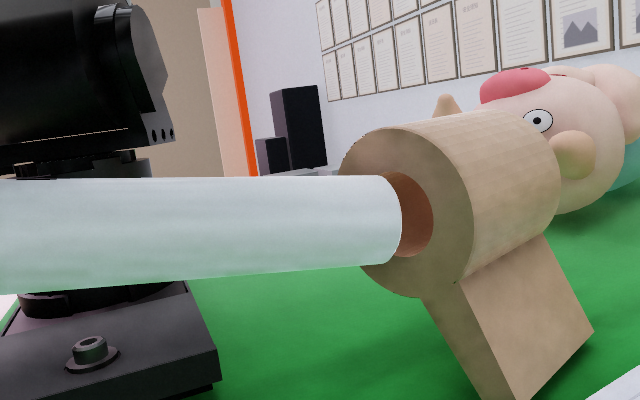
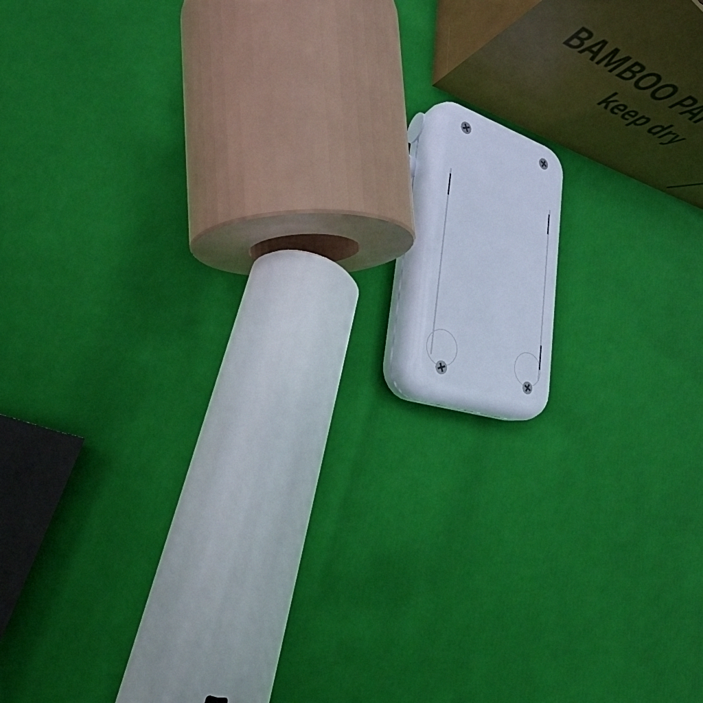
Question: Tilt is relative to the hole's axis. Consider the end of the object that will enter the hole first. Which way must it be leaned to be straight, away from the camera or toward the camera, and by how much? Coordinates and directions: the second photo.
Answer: Toward the camera, 17°
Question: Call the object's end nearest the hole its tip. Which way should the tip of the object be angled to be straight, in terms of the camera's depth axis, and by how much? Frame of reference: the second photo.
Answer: Toward the camera, 17°
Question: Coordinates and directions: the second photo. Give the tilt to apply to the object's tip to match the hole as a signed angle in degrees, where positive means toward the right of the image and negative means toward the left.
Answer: -16°
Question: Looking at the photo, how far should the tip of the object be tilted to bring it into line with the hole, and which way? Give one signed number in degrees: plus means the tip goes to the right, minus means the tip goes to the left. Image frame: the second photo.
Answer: -16°
